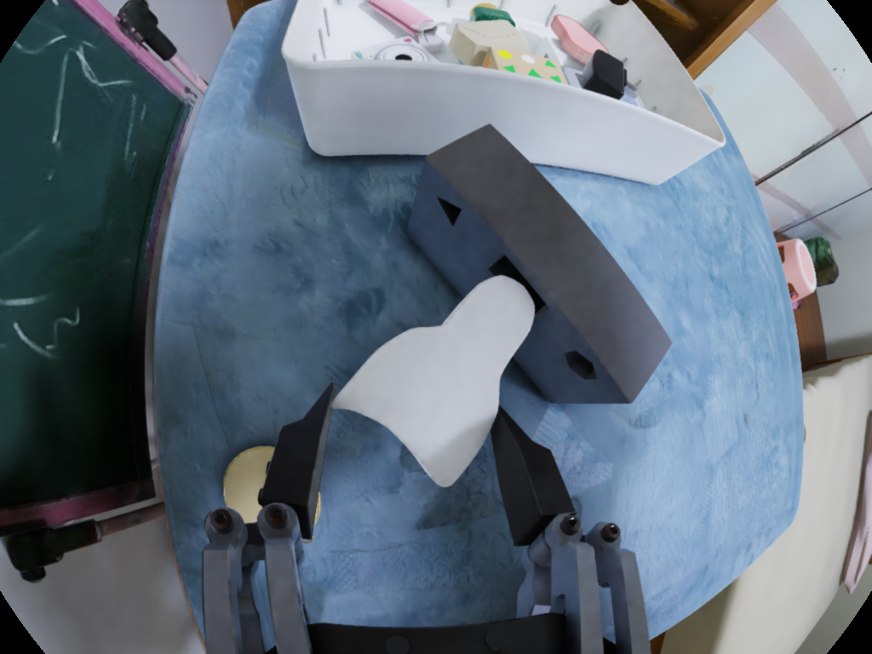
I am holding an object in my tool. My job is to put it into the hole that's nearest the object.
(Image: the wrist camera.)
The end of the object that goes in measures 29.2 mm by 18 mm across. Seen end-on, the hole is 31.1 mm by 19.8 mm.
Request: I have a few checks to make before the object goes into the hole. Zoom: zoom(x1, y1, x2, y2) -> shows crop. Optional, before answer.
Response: zoom(290, 230, 590, 530)
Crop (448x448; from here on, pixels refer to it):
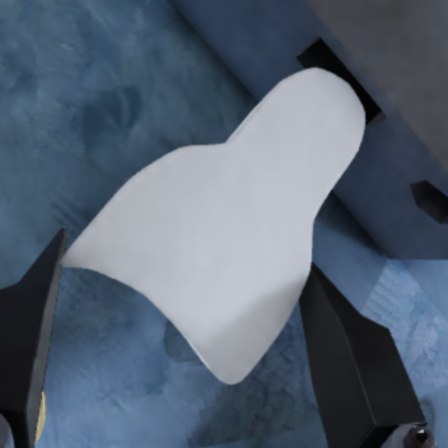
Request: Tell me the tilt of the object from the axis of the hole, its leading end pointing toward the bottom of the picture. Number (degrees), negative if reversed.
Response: -8
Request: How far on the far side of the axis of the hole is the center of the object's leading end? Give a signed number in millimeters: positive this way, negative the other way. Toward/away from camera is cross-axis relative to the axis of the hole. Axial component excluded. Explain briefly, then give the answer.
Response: Leading end at (335, 91), hole at (339, 86)
Gap along the axis ≈ 2.5 mm
Pushed straight in, it lands at (340, 86)
Its miss has a component of 0.5 px nearer to the camera
Scale that way ≈ 1.63 px/mm
Offset = 0.5 / 1.63 = 0.3 mm
Final answer: -0.3
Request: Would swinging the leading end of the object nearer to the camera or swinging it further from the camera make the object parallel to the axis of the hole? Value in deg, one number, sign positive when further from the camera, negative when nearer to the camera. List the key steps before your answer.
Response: If it were straight, the object would be seen about 61° from end-on
It's seen about 60° from end-on
Its rear end leans 61 - 60 = 1° nearer to the camera, so its leading end points further from the camera
Final answer: -1
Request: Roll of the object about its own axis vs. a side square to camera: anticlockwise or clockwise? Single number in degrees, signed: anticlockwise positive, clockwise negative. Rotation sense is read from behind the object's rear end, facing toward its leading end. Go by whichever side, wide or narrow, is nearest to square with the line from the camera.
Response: -7
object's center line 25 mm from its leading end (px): (286, 151)
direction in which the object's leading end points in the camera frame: [0.63, -0.72, 0.30]
